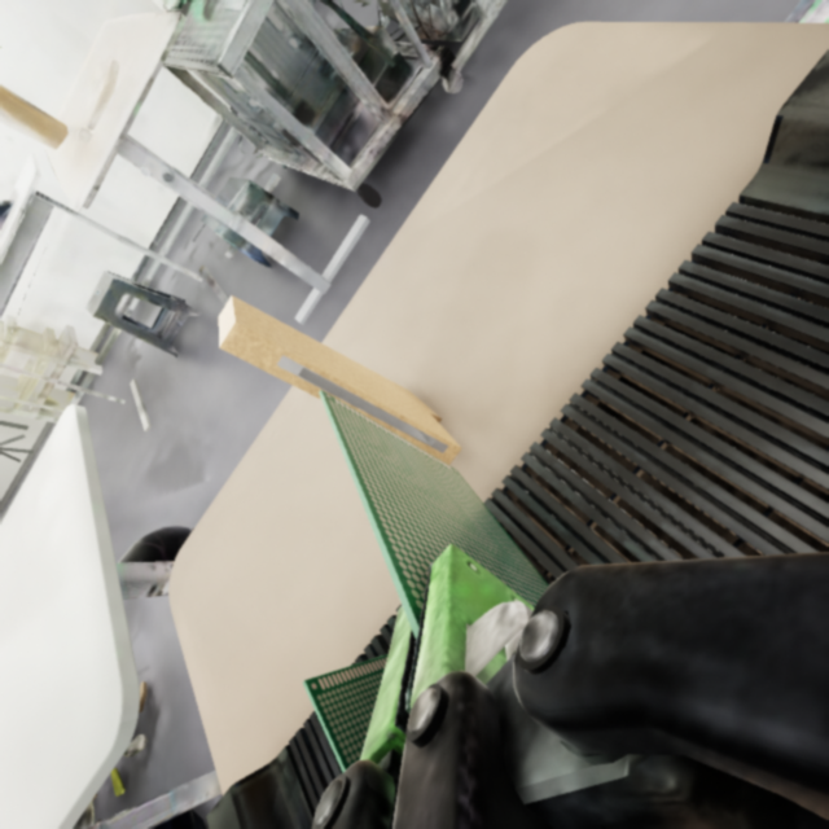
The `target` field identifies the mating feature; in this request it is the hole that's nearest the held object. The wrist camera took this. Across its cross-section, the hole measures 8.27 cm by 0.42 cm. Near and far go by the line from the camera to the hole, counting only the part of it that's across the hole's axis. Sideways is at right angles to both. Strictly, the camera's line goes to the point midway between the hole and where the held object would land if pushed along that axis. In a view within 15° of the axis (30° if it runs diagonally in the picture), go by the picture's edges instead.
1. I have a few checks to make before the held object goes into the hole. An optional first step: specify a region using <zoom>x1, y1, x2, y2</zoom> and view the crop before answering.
<zoom>250, 350, 530, 630</zoom>
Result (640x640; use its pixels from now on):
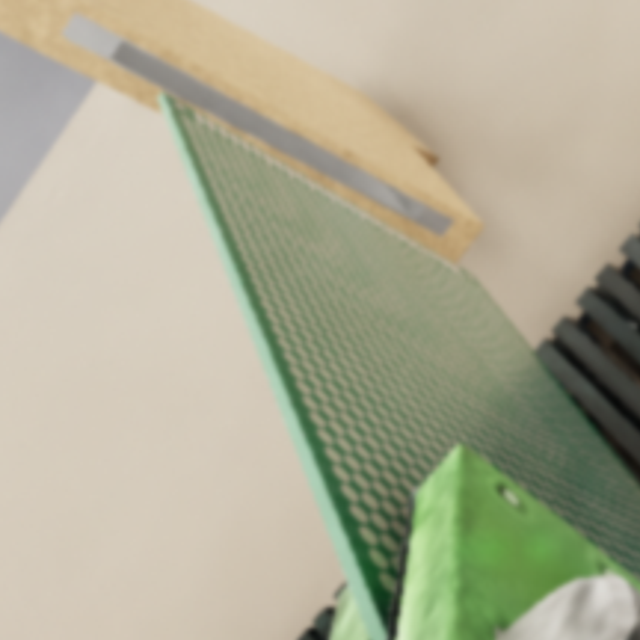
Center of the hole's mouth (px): (285, 140)
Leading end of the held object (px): (332, 196)
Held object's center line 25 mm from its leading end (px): (376, 263)
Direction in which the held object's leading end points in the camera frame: [-0.34, -0.42, 0.84]
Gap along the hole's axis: 23 mm
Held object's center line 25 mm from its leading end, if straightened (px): (382, 268)
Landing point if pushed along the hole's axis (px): (294, 142)
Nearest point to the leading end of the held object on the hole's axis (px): (322, 195)

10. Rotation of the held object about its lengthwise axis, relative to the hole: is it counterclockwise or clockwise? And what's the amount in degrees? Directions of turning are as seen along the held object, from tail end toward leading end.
2° clockwise

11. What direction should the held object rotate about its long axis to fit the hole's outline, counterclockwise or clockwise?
Counterclockwise

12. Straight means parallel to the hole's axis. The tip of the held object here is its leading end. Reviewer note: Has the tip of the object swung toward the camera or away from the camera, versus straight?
The tip has swung 4° away from the camera.

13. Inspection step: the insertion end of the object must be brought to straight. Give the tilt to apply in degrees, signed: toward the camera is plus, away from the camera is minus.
4°

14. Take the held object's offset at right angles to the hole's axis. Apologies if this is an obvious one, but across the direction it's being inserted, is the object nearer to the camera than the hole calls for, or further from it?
further

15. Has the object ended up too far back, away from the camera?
Yes
